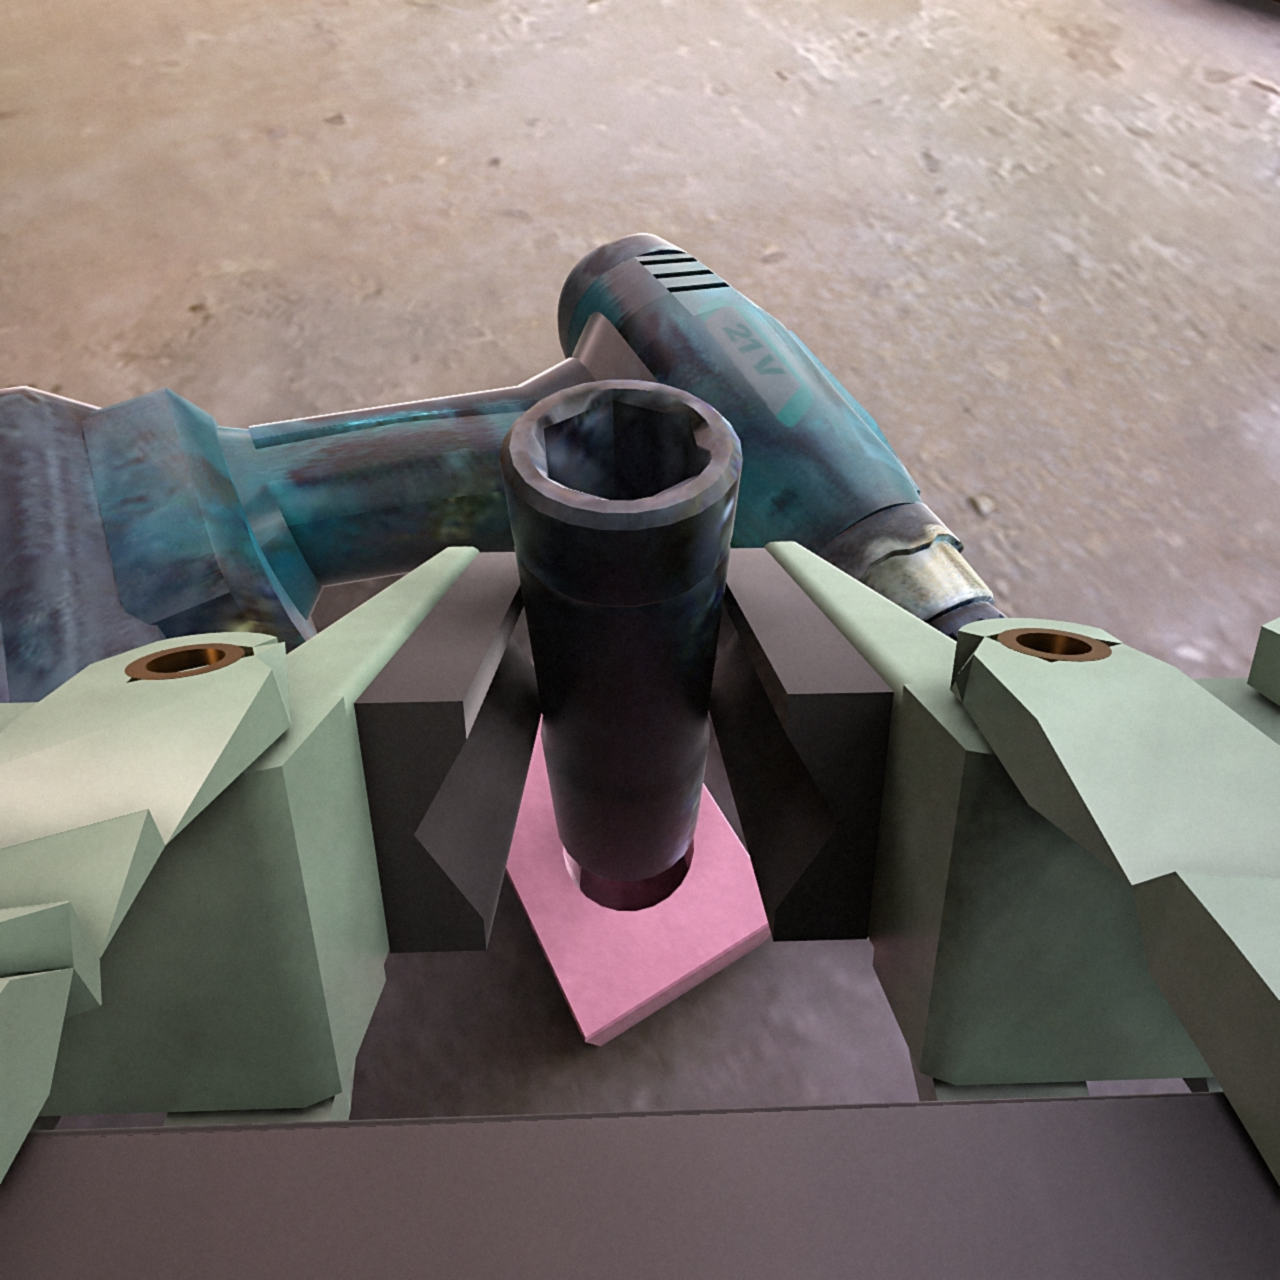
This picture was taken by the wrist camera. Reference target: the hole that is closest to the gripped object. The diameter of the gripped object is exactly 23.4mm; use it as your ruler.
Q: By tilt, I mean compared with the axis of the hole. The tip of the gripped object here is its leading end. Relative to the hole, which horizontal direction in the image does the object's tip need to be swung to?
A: Right
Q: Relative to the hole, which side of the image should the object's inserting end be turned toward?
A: Right
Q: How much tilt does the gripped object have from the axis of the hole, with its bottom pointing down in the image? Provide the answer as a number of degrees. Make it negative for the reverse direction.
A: +10
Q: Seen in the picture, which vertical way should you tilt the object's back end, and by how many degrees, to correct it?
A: Down, 10°
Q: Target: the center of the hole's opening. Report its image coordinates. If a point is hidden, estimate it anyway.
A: (628, 842)
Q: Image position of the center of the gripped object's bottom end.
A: (626, 816)
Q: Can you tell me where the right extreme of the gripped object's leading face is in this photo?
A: (697, 817)
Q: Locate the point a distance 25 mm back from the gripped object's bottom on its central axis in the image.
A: (625, 736)
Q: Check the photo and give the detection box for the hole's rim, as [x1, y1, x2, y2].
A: [562, 779, 693, 911]
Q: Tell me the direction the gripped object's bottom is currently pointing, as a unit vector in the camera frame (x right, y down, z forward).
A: [-0.01, 0.64, 0.77]
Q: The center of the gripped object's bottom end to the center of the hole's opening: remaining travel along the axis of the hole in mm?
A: Hard to tell from nearly end-on: roughly 5 to 21 mm. A side view would help.
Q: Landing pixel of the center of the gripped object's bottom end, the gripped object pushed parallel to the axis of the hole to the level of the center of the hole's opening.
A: (630, 842)
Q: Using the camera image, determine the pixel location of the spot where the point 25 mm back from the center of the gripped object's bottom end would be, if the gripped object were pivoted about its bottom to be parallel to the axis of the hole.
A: (618, 765)
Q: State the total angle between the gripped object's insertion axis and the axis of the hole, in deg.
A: 10
